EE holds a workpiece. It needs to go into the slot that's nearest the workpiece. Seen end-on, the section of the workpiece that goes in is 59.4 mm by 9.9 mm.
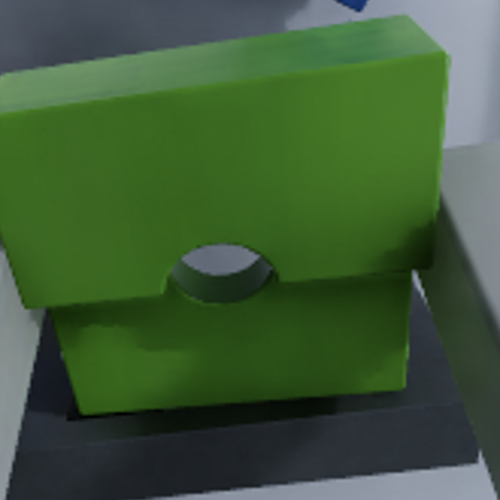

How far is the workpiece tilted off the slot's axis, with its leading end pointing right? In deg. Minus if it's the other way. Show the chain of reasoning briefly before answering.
Leading end at (237, 385)
50 mm back along its center line: (205, 125)
If it were straight, that would be at (204, 121)
The difference has a component of 0.7 px right
At about 6.84 px/mm, that's 0.7 / 6.84 = 0.1 mm
Its rear end leans asin(0.1 / 50) = 0° that way
Answer: 0
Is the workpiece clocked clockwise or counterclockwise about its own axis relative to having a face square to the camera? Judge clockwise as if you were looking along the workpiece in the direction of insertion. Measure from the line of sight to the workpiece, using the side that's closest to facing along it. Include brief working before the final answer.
Across its leading end, its midline runs from (83, 398) to (400, 372)
Square to the camera, that would run from (82, 403) to (398, 367)
So it's rolled about 3° clockwise
Answer: Clockwise
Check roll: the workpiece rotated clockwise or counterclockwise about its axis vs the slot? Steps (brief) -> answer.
Across its leading end, its midline runs from (83, 398) to (400, 372)
Matched to the slot, that would run from (82, 404) to (398, 366)
So it's rolled about 3° clockwise
Answer: Clockwise
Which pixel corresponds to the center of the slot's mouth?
(221, 385)
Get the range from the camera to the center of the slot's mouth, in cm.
13.3 cm
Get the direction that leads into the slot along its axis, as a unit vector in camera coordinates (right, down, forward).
[0.15, 0.82, 0.55]
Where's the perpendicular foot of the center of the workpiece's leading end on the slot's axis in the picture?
(221, 380)
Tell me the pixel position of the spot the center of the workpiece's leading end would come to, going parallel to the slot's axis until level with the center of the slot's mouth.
(237, 391)
